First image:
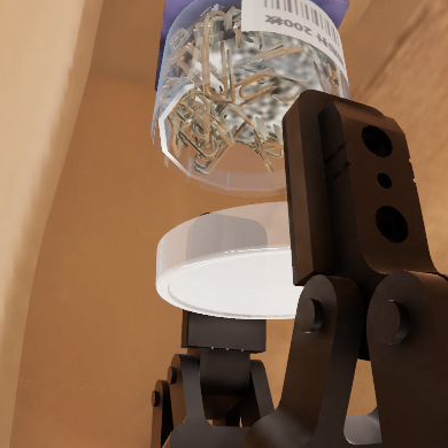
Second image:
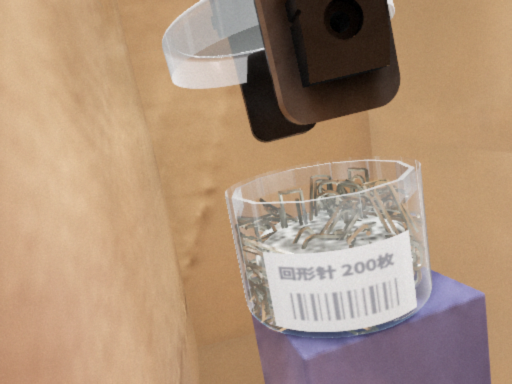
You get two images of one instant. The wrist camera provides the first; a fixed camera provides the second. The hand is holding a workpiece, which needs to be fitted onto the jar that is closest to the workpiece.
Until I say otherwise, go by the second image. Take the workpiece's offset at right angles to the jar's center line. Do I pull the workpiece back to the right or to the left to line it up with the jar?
right

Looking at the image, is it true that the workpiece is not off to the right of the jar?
Yes

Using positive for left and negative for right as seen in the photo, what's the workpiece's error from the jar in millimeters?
+5.2 mm

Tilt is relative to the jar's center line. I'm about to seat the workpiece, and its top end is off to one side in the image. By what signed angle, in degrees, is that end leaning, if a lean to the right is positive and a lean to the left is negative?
-6°

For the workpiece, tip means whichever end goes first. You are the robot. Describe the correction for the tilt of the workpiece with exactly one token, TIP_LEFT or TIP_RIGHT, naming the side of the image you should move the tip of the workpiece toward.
TIP_LEFT

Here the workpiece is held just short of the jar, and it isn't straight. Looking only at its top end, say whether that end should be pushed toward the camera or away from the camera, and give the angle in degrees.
Toward the camera, 6°

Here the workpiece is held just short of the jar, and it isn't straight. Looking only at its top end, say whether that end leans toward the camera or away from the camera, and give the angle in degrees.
Away from the camera, 6°

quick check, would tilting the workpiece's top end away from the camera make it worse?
yes

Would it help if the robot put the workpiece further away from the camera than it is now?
Yes

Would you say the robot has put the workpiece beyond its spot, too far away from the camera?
No
